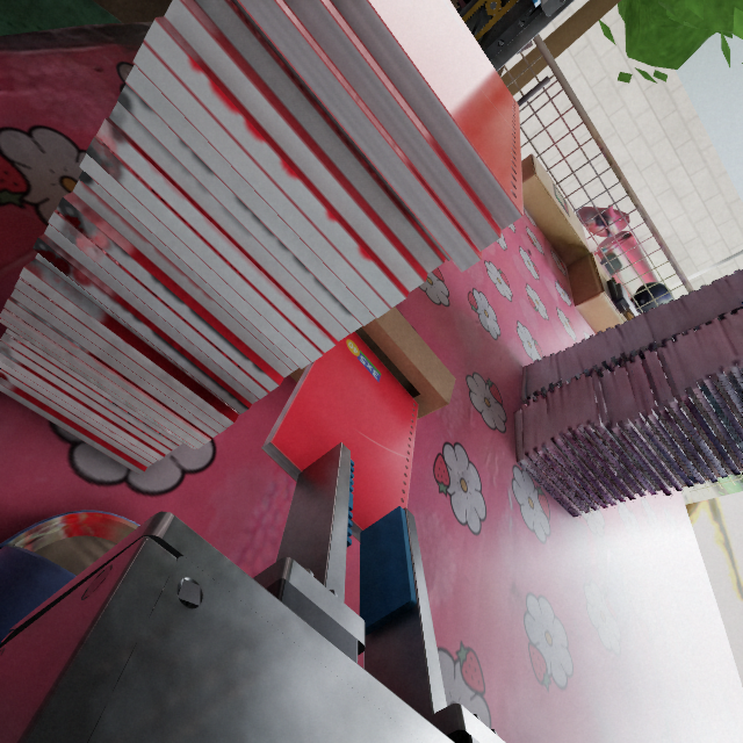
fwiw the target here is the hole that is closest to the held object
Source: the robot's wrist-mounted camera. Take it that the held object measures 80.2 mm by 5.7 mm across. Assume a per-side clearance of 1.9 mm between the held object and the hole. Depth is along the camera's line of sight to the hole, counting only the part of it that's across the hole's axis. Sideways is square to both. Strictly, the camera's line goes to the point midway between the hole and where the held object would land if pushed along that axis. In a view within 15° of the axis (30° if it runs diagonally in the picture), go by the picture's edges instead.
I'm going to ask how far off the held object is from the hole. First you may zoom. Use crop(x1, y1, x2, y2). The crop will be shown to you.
crop(250, 270, 500, 520)
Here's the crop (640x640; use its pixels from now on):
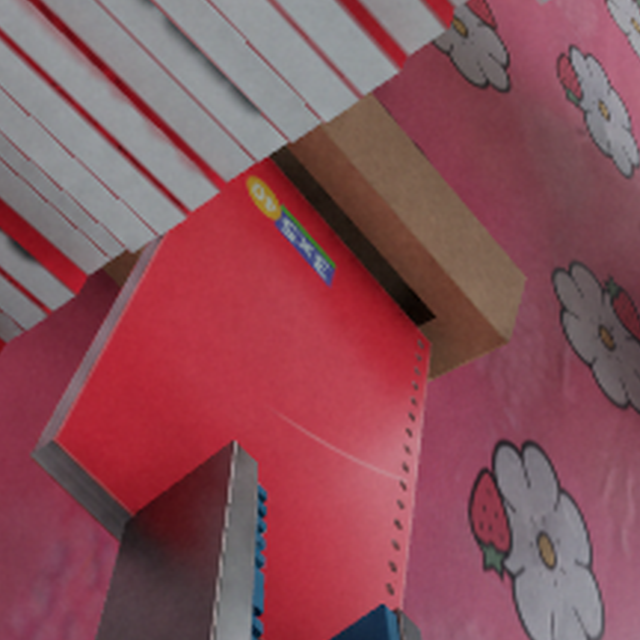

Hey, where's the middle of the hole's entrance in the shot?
(319,207)

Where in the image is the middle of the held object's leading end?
(326,238)

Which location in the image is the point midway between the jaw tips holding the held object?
(275,580)

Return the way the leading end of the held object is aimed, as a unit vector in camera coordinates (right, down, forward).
[0.15, -0.48, 0.86]

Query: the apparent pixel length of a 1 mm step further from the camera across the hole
3.2

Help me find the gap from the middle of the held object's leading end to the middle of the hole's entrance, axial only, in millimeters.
3.2

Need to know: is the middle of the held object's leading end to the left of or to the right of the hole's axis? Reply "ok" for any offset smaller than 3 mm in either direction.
Right

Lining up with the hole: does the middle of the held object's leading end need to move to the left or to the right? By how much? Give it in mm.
5.0 mm left

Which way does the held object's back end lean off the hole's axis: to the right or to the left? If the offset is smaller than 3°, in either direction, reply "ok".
Right

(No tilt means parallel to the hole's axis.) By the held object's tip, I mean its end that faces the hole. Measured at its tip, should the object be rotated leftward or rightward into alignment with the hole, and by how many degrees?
Rightward, 5°

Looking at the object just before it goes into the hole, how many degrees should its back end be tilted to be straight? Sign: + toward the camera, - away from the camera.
-9°

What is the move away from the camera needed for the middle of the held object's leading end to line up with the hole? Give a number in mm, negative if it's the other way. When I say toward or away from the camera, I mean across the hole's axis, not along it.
-5.1
